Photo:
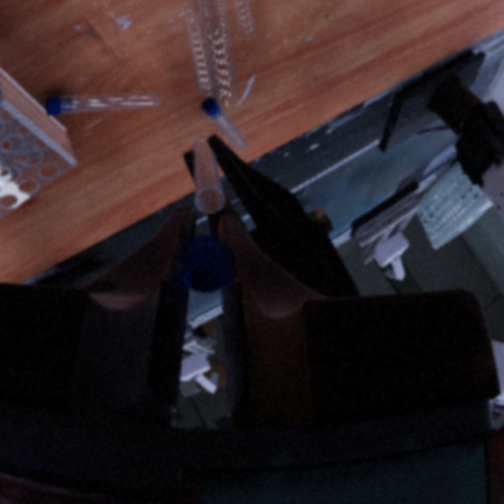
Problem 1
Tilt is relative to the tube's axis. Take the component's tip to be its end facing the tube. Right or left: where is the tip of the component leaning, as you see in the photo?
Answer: right

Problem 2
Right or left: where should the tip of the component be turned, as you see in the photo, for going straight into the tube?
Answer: left

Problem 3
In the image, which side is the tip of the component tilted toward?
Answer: Right

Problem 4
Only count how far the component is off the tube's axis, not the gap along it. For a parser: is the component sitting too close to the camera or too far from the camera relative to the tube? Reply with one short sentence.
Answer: It is too far from the camera.

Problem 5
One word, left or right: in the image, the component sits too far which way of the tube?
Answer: left

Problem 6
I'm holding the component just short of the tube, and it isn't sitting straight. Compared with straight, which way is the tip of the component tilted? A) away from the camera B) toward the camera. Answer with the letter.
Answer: B

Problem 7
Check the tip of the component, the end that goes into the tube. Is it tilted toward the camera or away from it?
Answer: Toward the camera

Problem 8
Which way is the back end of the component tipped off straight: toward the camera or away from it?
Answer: The back end is tipped away from the camera.
